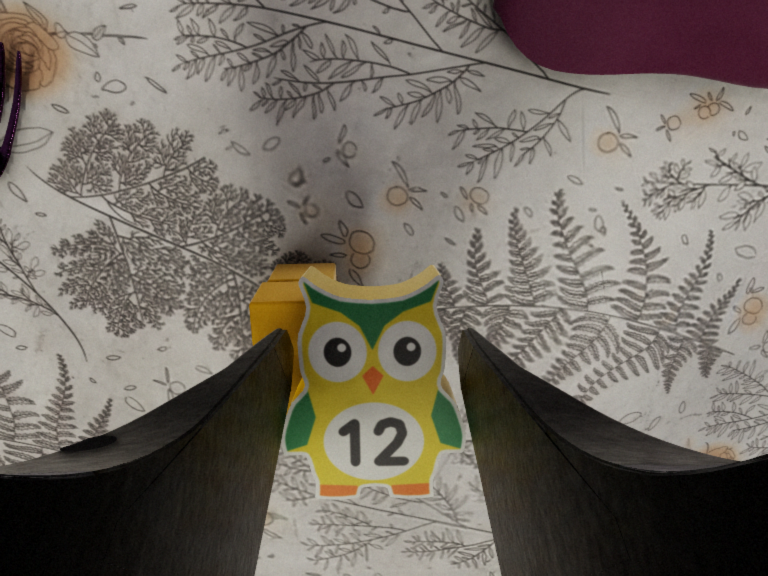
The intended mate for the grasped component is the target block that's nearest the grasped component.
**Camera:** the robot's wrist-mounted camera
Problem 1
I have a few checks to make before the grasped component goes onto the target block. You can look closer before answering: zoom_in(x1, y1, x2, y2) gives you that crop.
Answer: zoom_in(190, 170, 560, 540)
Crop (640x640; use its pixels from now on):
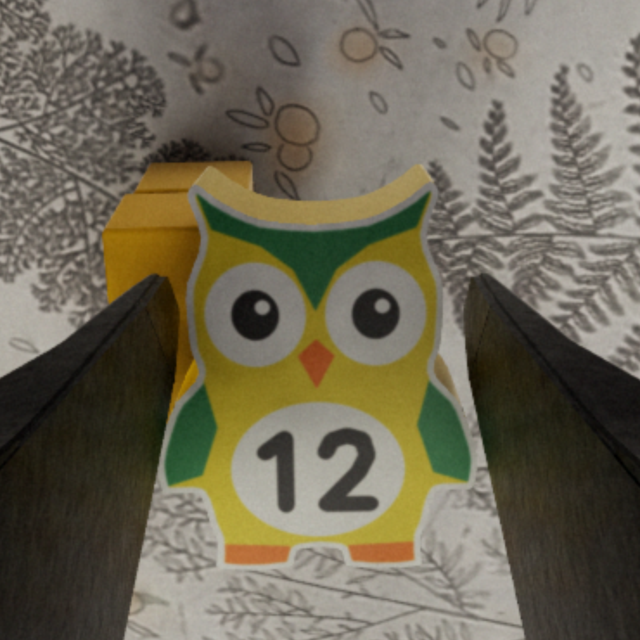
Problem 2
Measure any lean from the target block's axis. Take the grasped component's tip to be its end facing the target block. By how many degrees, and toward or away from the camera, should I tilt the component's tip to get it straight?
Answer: 5 degrees, toward the camera.
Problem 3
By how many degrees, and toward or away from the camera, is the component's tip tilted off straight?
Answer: 5 degrees, away from the camera.
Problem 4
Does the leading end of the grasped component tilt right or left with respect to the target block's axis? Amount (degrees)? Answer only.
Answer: right, 4°
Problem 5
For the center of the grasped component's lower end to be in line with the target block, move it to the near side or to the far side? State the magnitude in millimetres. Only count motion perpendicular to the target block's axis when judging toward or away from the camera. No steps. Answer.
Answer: far side, 5.7 mm
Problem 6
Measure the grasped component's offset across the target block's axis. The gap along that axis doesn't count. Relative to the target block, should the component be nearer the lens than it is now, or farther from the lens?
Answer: Farther
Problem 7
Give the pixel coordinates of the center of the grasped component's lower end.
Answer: (317, 345)
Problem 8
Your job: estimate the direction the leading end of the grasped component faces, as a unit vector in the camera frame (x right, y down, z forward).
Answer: [-0.01, -0.21, 0.98]
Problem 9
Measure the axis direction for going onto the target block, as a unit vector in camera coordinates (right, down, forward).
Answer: [-0.07, -0.29, 0.95]
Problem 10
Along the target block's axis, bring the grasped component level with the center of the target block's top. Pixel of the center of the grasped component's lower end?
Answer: (315, 329)
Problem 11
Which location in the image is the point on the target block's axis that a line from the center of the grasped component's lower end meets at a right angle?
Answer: (175, 365)
